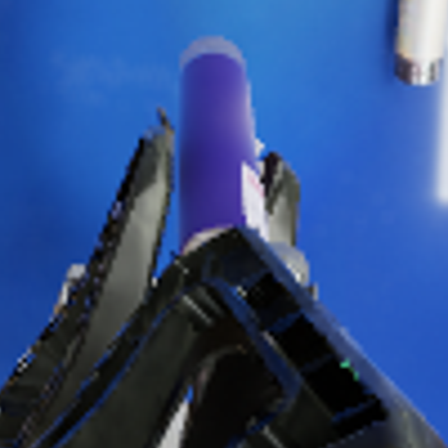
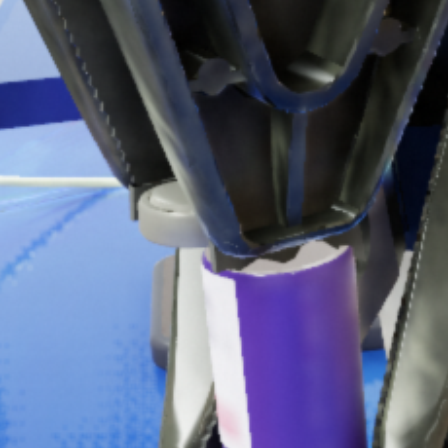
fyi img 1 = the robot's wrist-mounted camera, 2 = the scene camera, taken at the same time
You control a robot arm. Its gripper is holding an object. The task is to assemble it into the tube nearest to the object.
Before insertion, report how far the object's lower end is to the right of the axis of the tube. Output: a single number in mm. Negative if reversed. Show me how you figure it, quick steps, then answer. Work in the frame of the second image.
Leading end at (191, 230), tube at (277, 247)
Gap along the axis ≈ 2.4 mm
Pushed straight in, it lands at (194, 256)
Its miss has a component of 82.8 px left
Scale that way ≈ 11.94 px/mm
Offset = 82.8 / 11.94 = 6.9 mm
So: -6.9
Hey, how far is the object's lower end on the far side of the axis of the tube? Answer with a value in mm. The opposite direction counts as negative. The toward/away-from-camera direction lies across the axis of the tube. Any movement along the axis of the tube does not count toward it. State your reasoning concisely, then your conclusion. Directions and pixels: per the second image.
The second image: leading end at (191, 230), tube at (277, 247)
The first image: leading end at (275, 266), tube at (224, 262)
Let g be the gap along the axis, d the offset away from the second image's camera, and s the offset to the right in the second image
s ≈ -6.9 mm
In the second image it looks 2.2 mm out along the axis: 0.93 g + 0.36 d + 0.01 s = 2.2
In the first image it looks 1.2 mm out along the axis: 0.6 g + 0.8 d + 0.04 s = 1.2
Solving: g = 2.4 mm, d = 0.0 mm
So: 0.0
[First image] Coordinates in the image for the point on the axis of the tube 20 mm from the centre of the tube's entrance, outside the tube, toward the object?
(233, 358)
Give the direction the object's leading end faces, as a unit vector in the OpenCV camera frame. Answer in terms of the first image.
[-0.02, -0.39, 0.92]
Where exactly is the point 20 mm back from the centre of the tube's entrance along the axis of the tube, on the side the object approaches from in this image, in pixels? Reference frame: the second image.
(251, 11)
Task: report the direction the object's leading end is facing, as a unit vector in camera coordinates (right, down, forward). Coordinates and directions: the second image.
[0.05, 0.90, 0.44]
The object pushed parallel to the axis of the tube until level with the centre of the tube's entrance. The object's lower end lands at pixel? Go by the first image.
(273, 256)
